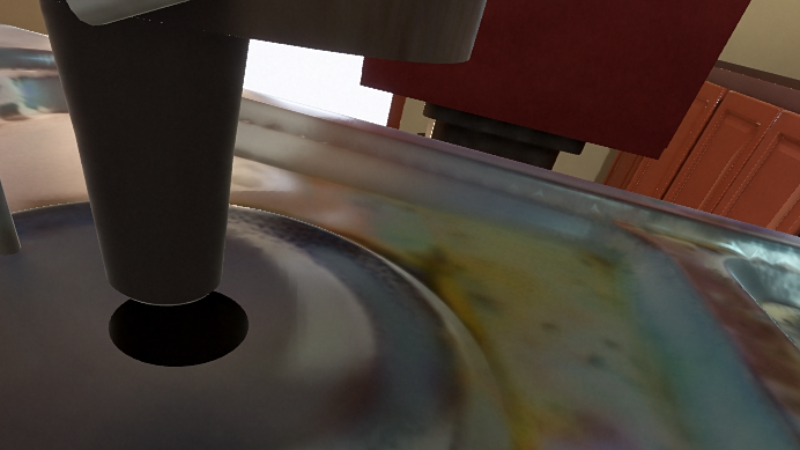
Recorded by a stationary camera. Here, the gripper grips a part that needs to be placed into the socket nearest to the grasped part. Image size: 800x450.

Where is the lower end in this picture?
[166, 278]

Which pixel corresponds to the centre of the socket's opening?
[182, 322]

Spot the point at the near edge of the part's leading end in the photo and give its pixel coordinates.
[168, 309]

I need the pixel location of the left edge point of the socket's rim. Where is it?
[108, 326]

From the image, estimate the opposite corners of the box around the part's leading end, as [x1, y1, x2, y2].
[106, 251, 222, 309]

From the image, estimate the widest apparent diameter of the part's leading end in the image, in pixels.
115 px

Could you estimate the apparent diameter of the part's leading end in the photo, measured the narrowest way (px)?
58 px

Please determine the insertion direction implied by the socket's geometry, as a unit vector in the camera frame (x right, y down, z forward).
[-0.20, 0.78, 0.59]

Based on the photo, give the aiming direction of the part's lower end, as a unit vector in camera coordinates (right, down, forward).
[-0.21, 0.78, 0.58]

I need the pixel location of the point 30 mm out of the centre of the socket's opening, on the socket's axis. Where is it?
[172, 136]

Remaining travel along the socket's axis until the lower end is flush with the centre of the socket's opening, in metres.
0.0120 m

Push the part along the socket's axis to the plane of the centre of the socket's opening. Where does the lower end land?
[171, 343]

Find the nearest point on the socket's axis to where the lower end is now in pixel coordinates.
[178, 259]

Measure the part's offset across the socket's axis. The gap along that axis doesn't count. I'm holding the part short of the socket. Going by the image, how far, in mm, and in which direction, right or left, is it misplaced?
1.8 mm, left

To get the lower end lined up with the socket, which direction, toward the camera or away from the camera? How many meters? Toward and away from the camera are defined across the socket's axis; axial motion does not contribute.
Away, 0.0051 m

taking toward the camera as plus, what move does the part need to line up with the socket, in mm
-5.1 mm

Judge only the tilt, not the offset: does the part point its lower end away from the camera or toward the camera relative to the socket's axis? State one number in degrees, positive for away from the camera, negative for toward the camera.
0
